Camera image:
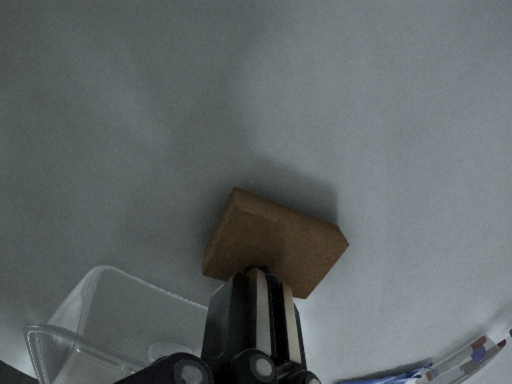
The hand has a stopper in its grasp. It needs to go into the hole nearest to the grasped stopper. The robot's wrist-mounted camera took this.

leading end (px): [262, 269]
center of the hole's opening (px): [252, 273]
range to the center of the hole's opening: 10.4 cm
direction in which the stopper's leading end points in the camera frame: [-0.11, -0.43, 0.90]
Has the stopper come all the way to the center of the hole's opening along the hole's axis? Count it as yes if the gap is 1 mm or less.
yes
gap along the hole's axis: 1 mm
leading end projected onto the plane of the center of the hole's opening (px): [262, 268]
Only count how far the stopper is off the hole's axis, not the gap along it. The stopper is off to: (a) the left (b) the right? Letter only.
b
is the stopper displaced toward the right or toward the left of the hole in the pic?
toward the right
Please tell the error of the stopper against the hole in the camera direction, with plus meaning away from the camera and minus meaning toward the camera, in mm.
-2 mm
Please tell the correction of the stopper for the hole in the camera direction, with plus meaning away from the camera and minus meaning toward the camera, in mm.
+2 mm
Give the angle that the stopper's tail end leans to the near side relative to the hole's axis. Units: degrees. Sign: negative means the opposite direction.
1
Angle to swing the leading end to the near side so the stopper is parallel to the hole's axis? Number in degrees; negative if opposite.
1
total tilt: 1 degree
